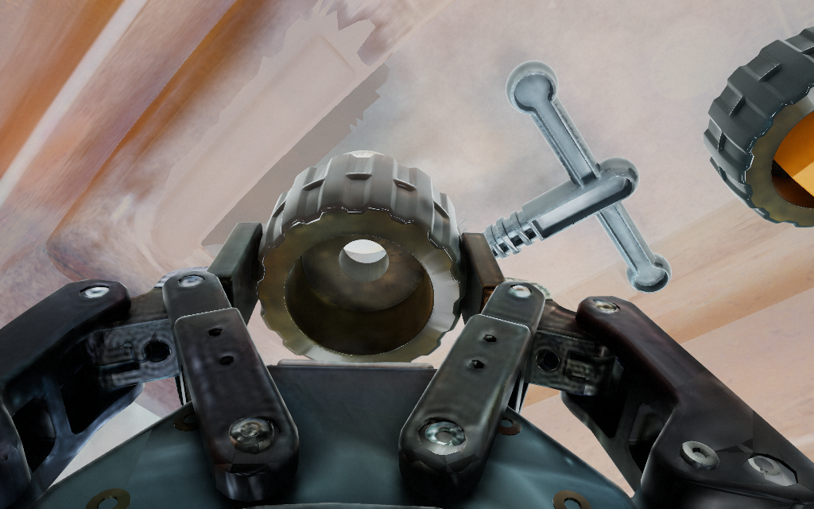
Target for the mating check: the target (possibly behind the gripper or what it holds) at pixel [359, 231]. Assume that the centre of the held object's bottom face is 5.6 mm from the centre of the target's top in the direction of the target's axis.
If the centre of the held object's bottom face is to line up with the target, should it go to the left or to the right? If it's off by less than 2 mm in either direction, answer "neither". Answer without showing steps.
Left
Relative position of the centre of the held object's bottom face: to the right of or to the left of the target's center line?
Right
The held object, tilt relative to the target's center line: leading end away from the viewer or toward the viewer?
Away
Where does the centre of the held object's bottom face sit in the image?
(366, 241)
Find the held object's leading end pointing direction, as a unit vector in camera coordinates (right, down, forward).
[0.00, -0.52, 0.85]
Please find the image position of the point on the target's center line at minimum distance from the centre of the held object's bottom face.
(358, 240)
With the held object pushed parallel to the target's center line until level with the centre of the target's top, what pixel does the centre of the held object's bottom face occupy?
(367, 231)
